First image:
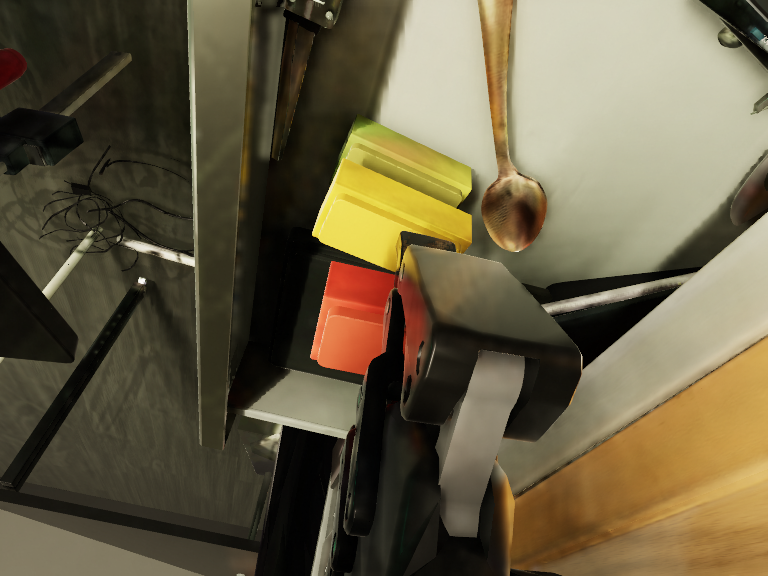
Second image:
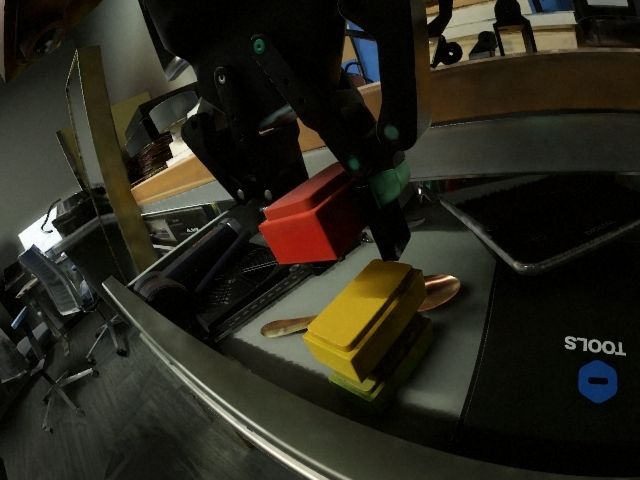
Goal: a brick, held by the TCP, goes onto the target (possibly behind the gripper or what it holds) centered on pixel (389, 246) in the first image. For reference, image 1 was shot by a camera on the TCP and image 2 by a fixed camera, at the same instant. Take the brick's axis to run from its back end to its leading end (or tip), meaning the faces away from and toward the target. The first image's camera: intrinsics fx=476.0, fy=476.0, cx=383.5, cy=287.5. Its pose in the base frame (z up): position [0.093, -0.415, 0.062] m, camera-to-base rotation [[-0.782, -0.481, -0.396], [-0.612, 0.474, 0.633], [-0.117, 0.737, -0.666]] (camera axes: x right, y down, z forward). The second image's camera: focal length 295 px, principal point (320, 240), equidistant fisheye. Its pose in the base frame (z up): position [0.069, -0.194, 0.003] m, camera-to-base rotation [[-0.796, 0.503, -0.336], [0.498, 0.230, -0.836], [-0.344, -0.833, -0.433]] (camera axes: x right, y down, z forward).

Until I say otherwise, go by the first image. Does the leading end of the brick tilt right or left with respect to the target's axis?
Left
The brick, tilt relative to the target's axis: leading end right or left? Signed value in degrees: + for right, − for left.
-3
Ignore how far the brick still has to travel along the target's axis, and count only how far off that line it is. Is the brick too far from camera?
No
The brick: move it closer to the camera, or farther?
Farther
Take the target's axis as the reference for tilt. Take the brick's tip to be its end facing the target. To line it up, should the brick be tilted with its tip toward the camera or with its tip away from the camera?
Tilt it 7° with its tip toward the camera.
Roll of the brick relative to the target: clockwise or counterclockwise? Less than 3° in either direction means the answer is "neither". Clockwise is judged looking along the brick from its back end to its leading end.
Counterclockwise
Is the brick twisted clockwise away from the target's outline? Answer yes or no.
No
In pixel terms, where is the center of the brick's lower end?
(406, 310)
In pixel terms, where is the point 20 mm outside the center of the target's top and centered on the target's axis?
(383, 280)
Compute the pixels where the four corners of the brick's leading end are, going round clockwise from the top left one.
(331, 260), (502, 298), (471, 353), (317, 322)
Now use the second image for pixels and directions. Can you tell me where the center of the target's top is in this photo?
(362, 295)
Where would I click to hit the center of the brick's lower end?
(344, 223)
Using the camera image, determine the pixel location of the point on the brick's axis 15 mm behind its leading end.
(331, 193)
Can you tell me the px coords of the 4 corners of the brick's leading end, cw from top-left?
(279, 265), (349, 200), (398, 188), (337, 260)
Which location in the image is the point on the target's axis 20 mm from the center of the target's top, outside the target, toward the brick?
(350, 263)
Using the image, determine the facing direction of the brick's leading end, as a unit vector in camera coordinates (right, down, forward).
[0.42, 0.85, 0.32]
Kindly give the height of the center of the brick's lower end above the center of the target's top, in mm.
35.2
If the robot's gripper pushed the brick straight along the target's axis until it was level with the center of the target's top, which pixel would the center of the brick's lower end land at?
(365, 282)
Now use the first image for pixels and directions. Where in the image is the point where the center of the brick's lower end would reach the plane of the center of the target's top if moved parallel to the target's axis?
(413, 247)
